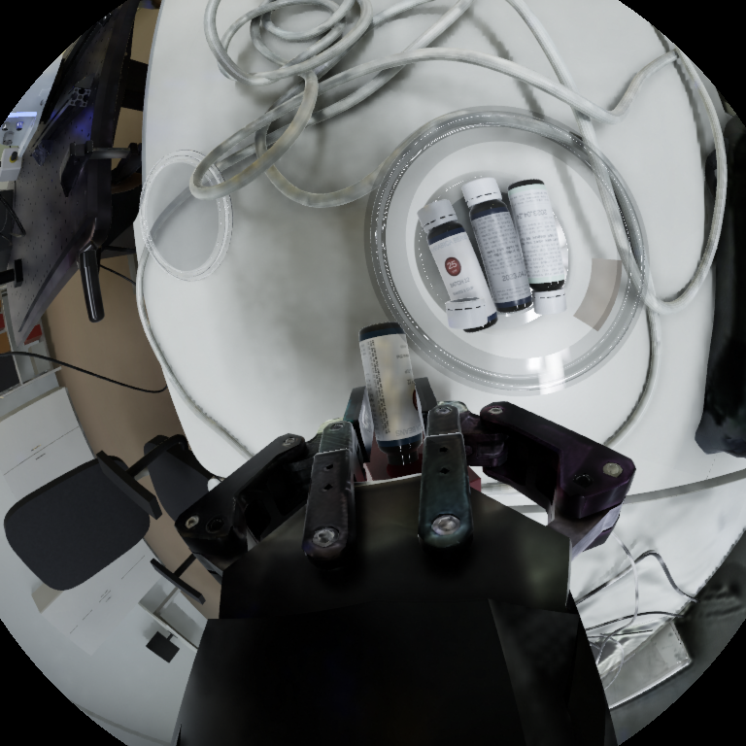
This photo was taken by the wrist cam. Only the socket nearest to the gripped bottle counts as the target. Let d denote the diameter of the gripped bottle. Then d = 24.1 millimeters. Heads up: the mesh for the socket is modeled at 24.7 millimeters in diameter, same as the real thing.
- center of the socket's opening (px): (409, 465)
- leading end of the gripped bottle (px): (403, 460)
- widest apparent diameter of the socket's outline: 47 px
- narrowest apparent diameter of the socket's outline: 27 px
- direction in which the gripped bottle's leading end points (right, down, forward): [0.17, 0.98, -0.03]
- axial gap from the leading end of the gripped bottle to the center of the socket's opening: 5 mm
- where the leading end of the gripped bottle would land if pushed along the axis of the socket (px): (404, 467)
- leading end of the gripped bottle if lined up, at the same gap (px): (408, 458)
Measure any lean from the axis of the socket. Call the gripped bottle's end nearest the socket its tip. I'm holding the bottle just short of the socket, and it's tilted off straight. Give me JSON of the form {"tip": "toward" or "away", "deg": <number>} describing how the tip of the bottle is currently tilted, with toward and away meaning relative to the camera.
{"tip": "toward", "deg": 19.5}
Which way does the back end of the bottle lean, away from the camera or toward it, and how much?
Away from the camera, 19.5 degrees.
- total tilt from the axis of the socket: 19.5°
